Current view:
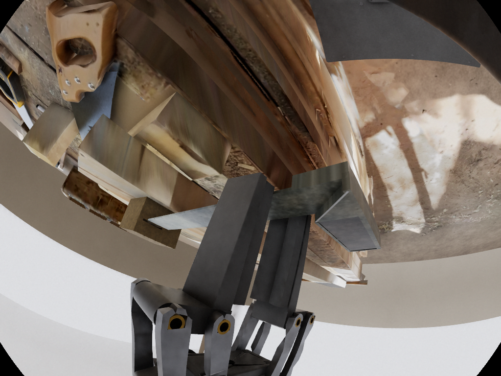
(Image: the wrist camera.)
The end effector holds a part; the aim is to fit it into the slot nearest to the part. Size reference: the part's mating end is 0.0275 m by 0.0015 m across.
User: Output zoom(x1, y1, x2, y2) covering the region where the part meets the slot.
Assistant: zoom(140, 170, 250, 280)
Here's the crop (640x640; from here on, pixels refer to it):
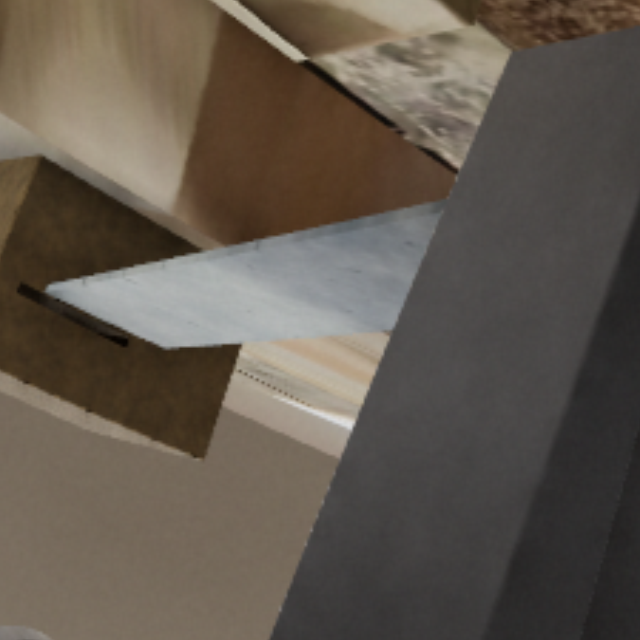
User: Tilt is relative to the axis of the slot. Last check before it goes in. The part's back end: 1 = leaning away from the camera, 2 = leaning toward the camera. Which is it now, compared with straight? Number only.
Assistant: 2
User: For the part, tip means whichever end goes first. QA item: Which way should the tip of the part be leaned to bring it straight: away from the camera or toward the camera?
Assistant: The tip should be leaned 6° toward the camera.
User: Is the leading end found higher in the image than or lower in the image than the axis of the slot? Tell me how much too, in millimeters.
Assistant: 0.4 mm higher
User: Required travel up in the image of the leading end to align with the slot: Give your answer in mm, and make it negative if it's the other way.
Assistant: -0.4
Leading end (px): x=107, y=317
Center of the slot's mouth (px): x=74, y=316
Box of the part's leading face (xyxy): [44, 285, 167, 348]
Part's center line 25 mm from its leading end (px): x=160, y=310
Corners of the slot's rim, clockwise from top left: x=20, y=281, x=130, y=337, x=126, y=348, x=16, y=292
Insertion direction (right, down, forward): [-0.81, 0.09, 0.58]
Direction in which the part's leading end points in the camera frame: [-0.75, 0.20, 0.64]
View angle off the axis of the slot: 27°
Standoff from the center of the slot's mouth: 18.0 mm
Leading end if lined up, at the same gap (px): x=115, y=320
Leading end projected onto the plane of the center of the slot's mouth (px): x=66, y=313
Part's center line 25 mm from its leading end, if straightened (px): x=173, y=324
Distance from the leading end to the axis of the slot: 2.0 mm
